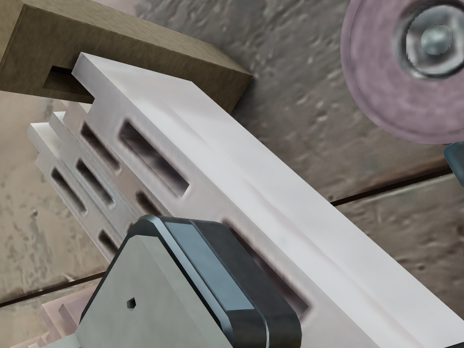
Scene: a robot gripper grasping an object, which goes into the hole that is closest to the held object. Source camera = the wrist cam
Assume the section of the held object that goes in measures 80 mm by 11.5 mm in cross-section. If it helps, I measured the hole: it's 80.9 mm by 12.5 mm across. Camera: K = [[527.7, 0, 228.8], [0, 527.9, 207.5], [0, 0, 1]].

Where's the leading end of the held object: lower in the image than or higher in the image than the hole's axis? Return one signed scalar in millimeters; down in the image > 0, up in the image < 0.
-14.3

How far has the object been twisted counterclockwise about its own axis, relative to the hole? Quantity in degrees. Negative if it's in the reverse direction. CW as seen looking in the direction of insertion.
1

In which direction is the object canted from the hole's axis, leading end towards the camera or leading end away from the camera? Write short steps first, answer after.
If it were straight, the object would be seen about 51° from end-on
It's seen about 48° from end-on
Its back end leans 51 - 48 = 3° towards the camera, so its leading end points away from the camera
Answer: away

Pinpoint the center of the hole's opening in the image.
(109, 88)

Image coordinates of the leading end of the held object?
(137, 77)

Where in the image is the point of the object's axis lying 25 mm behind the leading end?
(165, 103)

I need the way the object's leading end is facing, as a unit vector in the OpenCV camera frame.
[-0.64, -0.63, 0.44]

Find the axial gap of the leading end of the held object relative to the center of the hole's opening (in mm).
9.0

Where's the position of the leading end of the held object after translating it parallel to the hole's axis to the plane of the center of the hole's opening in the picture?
(127, 68)
